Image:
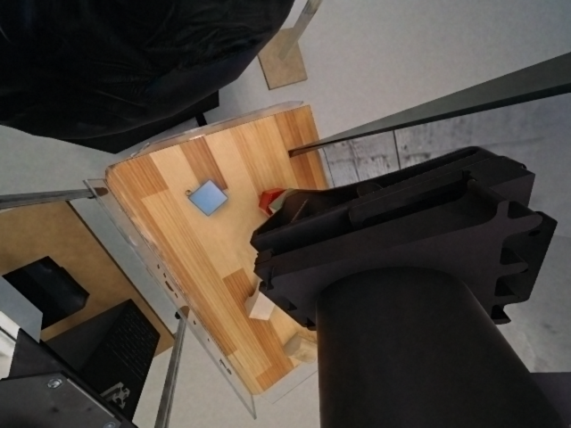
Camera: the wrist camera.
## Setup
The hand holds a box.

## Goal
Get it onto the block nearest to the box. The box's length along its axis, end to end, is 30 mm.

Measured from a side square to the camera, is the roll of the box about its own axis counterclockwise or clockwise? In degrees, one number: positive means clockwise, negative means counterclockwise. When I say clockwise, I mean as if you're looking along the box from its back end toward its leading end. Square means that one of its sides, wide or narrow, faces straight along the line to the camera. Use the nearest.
30
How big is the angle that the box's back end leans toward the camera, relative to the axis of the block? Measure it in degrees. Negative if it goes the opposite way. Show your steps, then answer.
If it were straight, the box would be seen about 23° from end-on
It's seen about 33° from end-on
Its back end leans 33 - 23 = 10° away from the camera, so its leading end points toward the camera
So: -10
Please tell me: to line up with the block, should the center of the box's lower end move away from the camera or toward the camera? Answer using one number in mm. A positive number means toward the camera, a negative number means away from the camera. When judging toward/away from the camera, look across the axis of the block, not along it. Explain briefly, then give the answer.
Leading end at [285, 207], block at [283, 206]
Gap along the axis ≈ 33.7 mm
Pushed straight on, it lands at [275, 203]
Its miss has a component of 8.5 px toward the camera
Scale that way ≈ 0.79 px/mm
Offset = 8.5 / 0.79 = 10.8 mm
So: -10.8
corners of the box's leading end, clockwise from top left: [267, 205], [289, 187], [302, 209], [282, 227]
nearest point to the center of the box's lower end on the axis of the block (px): [294, 211]
